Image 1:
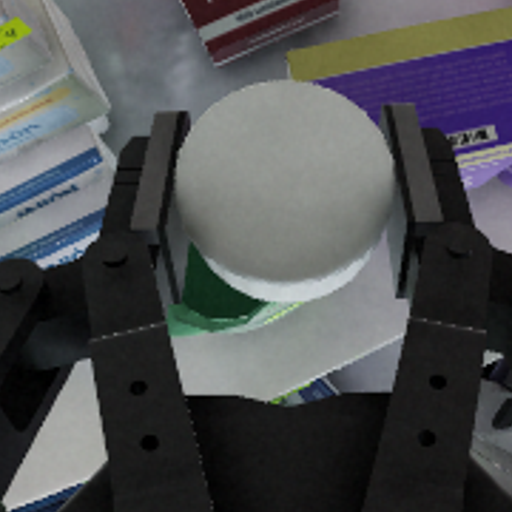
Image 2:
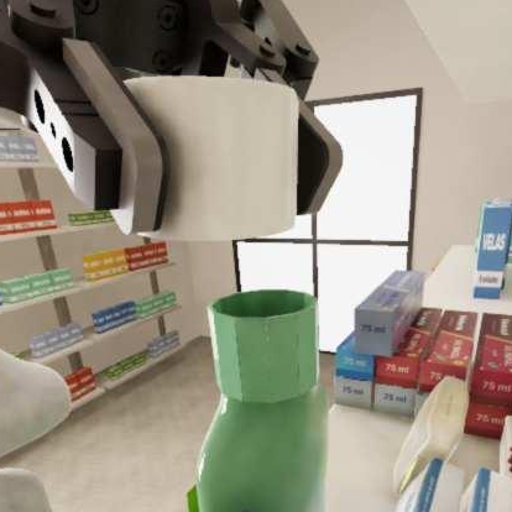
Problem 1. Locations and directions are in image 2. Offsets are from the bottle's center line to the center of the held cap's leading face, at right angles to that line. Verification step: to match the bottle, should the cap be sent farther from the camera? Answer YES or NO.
YES
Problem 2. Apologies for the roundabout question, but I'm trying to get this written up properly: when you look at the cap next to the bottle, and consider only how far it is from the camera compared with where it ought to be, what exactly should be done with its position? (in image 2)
Move it farther from the camera
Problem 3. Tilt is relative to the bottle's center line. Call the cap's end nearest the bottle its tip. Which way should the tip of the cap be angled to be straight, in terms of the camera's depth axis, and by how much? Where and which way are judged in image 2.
Toward the camera, 4°
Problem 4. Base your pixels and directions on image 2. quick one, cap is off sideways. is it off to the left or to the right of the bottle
to the left
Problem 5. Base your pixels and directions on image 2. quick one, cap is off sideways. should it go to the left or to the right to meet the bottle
to the right
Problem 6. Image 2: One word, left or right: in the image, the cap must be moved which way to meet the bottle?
right
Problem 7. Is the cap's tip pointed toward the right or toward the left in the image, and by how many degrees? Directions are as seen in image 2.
Toward the left, 2°
